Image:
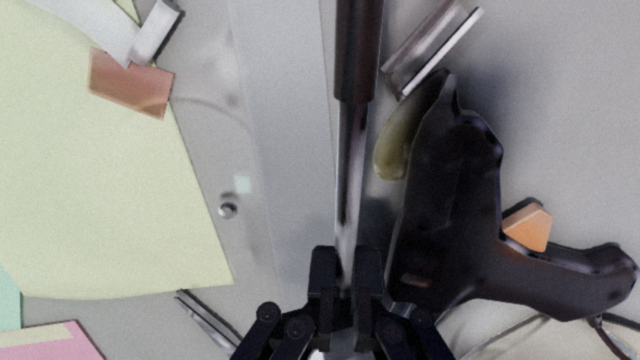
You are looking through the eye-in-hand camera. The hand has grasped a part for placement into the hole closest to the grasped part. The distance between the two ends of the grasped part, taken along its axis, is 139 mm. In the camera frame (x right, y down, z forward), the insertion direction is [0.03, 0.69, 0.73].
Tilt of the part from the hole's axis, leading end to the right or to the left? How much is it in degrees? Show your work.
Leading end at (342, 293)
50 mm back along its center line: (347, 202)
If it were straight, that would be at (344, 218)
The difference has a component of 2.6 px to the right
At about 3.24 px/mm, that's 2.6 / 3.24 = 0.8 mm
Its back end leans asin(0.8 / 50) = 1° that way, so its leading end points to the left
Answer: Left, 1°
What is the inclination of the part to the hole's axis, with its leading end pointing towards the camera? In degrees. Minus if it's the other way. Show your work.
If it were straight, the part would be seen about 26° from end-on
It's seen about 33° from end-on
Its back end leans 33 - 26 = 7° further from the camera, so its leading end points nearer to the camera
Answer: 7
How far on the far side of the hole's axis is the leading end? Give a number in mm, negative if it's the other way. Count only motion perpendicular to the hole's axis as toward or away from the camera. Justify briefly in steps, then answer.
Leading end at (342, 293), hole at (345, 307)
Gap along the axis ≈ 6.3 mm
Pushed straight in, it lands at (342, 300)
Its miss has a component of 7.1 px further from the camera
Scale that way ≈ 2.32 px/mm
Offset = 7.1 / 2.32 = 3.1 mm
Answer: 3.1
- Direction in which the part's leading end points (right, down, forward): [0.01, 0.78, 0.63]
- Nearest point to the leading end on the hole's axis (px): (345, 300)
